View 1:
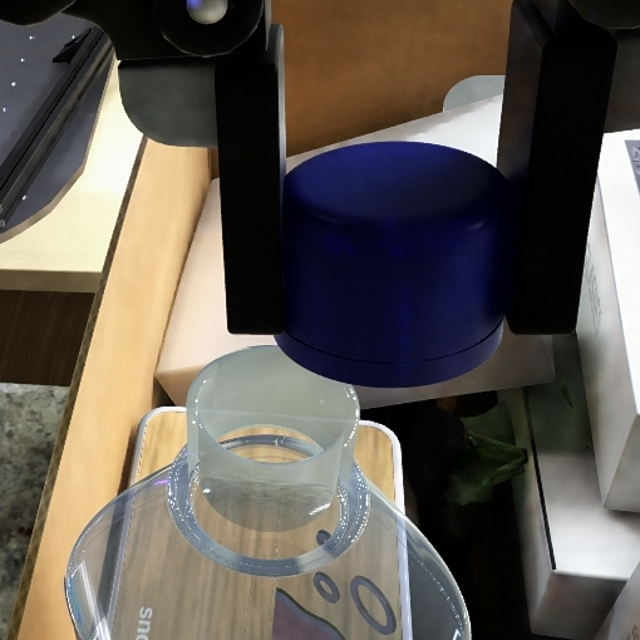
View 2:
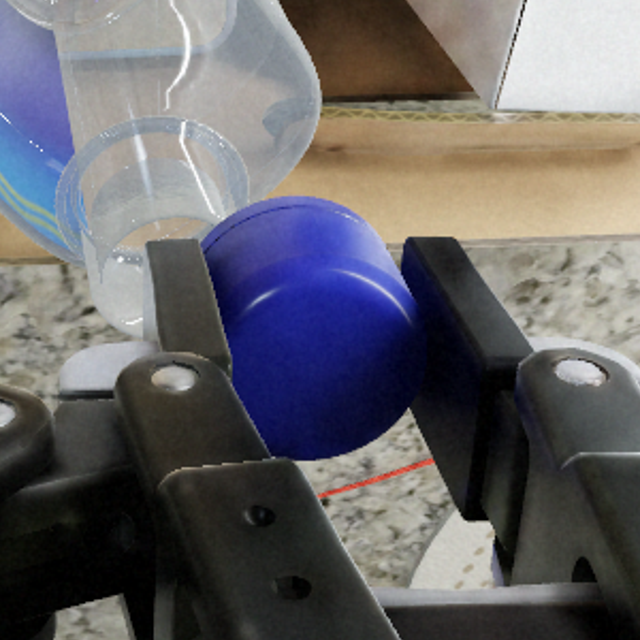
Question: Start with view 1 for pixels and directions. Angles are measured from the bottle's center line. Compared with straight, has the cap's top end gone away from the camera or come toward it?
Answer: Away

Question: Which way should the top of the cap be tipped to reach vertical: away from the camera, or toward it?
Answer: toward

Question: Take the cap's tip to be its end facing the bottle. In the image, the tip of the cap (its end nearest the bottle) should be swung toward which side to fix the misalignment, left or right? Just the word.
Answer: left

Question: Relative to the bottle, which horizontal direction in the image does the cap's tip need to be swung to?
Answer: Left

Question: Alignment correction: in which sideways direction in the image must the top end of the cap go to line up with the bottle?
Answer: Right

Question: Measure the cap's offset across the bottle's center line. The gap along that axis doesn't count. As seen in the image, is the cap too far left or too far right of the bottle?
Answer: Too far right

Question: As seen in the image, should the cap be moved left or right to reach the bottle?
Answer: Left

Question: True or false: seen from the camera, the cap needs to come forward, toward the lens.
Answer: True
